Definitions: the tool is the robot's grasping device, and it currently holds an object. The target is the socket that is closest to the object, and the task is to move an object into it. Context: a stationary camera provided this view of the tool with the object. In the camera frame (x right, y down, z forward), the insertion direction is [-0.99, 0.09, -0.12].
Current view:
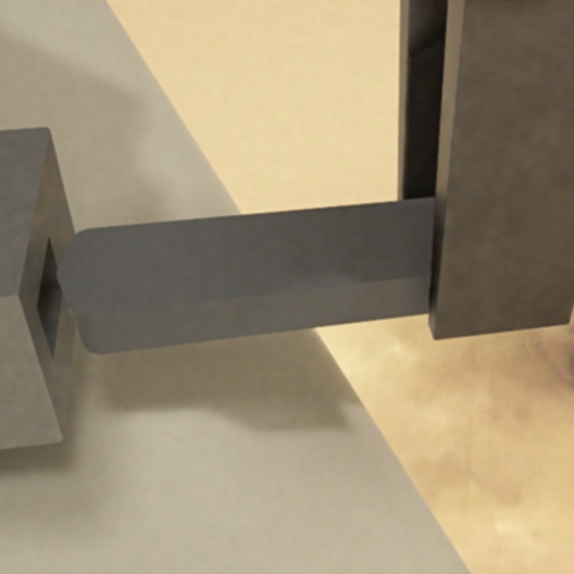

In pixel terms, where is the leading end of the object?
[64, 294]

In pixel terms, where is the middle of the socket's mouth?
[50, 297]

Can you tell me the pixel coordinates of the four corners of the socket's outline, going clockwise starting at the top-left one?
[48, 234], [63, 288], [53, 362], [36, 307]

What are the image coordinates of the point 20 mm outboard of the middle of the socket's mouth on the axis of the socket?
[169, 285]

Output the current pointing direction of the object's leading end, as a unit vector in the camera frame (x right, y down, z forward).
[-0.99, 0.10, -0.12]

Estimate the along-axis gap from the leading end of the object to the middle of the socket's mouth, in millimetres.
3

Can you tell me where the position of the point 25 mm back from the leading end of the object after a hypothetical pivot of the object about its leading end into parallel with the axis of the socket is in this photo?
[212, 279]

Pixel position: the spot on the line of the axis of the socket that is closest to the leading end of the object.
[66, 295]

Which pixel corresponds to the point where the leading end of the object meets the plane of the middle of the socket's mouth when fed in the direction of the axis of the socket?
[48, 295]

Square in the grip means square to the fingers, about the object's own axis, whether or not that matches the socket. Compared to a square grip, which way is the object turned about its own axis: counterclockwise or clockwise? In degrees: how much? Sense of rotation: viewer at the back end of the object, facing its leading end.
15° counterclockwise

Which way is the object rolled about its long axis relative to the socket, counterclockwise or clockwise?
Counterclockwise
